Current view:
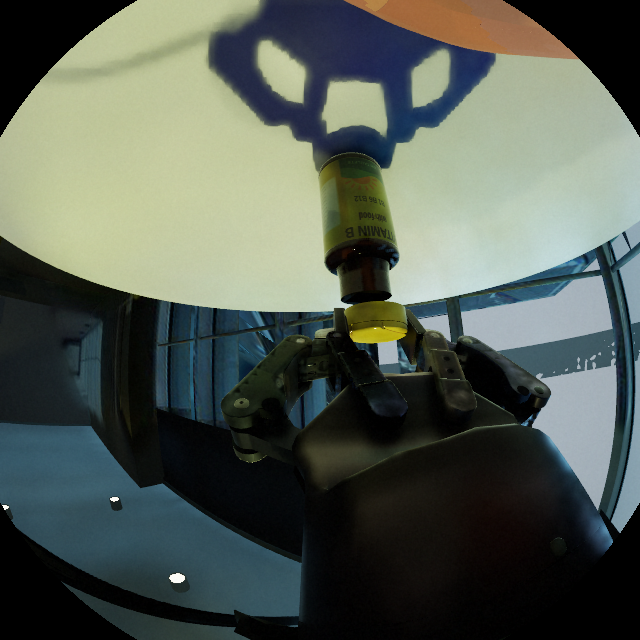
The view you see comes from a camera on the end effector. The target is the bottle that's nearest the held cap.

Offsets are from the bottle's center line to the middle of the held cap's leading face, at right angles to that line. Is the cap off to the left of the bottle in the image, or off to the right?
It's off to the right.
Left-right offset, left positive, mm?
-4 mm
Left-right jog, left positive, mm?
4 mm
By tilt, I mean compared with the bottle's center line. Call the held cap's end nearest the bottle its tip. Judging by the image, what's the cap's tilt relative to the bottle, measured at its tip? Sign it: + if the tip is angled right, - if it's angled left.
2°
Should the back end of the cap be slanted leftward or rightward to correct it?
It should be slanted rightward.
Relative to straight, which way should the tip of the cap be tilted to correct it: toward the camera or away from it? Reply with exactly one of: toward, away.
toward
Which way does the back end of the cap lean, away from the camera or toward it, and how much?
Toward the camera, 5 degrees.
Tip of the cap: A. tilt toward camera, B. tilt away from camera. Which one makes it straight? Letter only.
A
